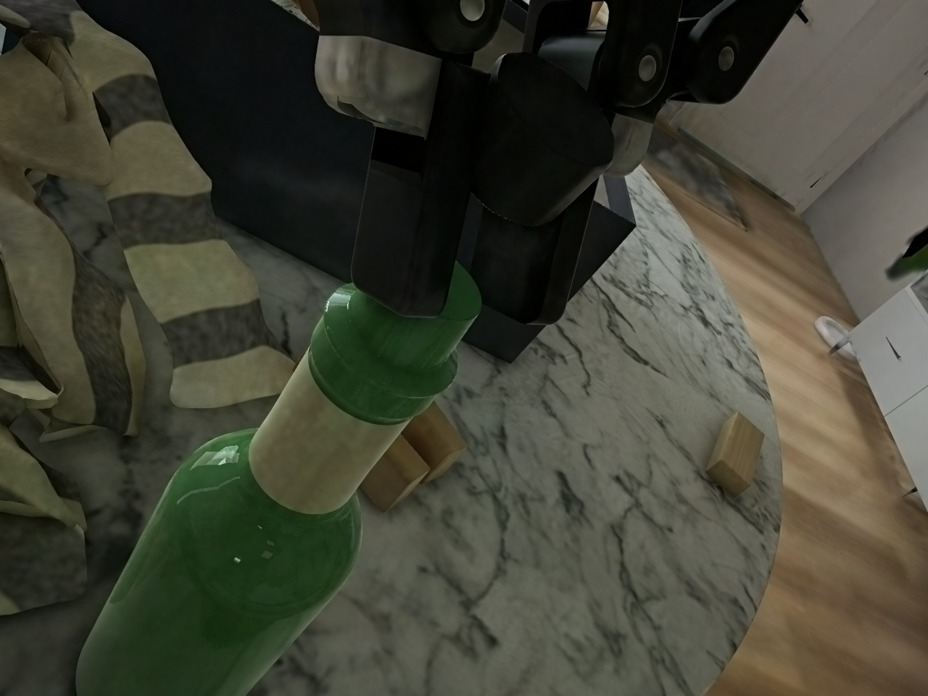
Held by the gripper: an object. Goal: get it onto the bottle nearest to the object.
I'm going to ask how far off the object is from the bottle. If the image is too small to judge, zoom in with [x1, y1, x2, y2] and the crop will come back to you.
[250, 20, 650, 420]
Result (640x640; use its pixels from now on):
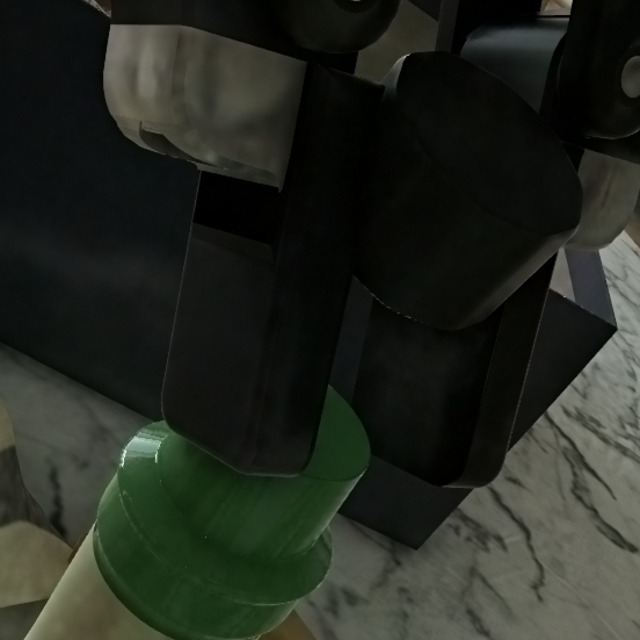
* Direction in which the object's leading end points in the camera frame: [-0.54, 0.47, 0.70]
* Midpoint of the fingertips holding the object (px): (330, 457)
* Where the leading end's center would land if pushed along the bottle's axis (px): (296, 396)
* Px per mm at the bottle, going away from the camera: 4.7
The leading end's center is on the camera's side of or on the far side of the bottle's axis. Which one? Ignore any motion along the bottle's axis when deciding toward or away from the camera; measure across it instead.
Far side
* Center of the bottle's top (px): (294, 413)
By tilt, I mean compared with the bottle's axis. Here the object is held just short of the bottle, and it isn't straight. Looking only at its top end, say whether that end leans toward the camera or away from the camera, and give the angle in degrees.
Toward the camera, 11°
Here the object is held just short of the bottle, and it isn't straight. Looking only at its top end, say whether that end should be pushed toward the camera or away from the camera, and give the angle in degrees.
Away from the camera, 11°
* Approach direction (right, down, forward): [-0.51, 0.65, 0.56]
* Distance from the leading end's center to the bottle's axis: 3.4 mm
